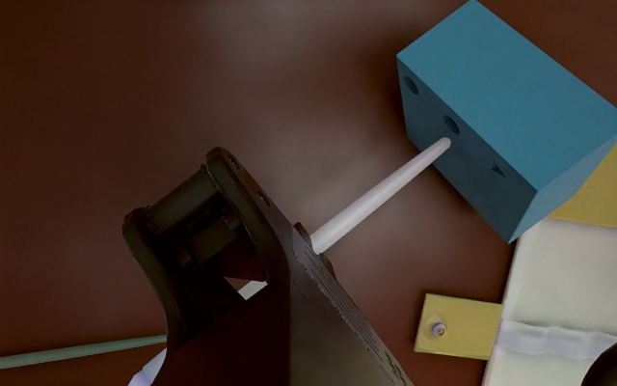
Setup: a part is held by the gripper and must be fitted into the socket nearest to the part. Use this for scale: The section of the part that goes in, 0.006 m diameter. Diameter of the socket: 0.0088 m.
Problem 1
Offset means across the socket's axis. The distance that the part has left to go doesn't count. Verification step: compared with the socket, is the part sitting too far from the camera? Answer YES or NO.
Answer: YES
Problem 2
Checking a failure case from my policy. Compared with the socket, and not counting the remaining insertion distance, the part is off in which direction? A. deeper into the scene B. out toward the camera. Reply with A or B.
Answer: A
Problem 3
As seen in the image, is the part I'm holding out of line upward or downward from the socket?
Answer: downward
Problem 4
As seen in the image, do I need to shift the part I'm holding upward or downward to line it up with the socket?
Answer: upward
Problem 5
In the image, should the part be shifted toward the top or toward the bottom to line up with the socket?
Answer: Toward the top
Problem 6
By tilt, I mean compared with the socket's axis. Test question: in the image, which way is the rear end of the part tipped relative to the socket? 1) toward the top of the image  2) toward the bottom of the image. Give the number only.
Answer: 2
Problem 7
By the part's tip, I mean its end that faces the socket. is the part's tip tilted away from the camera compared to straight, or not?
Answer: yes
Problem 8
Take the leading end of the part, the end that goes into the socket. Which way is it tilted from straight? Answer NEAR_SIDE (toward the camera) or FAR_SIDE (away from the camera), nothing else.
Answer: FAR_SIDE
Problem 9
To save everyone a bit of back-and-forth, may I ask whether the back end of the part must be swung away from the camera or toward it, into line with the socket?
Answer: Away
